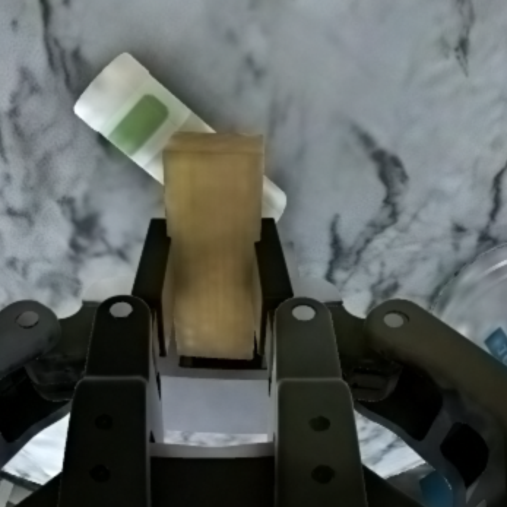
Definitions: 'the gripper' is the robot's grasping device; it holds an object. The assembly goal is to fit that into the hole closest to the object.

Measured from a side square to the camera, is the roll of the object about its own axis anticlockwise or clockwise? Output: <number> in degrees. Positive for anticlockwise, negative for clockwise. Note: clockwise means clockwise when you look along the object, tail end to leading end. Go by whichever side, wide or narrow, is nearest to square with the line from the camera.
-5
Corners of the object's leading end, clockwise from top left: (183, 326), (253, 330), (252, 360), (177, 355)

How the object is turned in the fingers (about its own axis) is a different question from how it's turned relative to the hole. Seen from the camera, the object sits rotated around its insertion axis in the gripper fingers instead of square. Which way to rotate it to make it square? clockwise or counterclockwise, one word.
counterclockwise

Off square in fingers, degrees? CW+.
+5°

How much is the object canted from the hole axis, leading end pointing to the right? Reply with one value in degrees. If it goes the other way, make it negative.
-1
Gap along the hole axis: 3.1 mm
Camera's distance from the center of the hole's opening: 15.5 cm
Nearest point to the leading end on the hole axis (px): (225, 343)

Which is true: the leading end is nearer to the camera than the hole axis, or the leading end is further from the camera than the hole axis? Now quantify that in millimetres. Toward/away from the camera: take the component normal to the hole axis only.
0.1 mm further
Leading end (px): (216, 343)
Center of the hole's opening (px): (225, 348)
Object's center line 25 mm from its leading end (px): (216, 290)
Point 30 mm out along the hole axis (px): (224, 285)
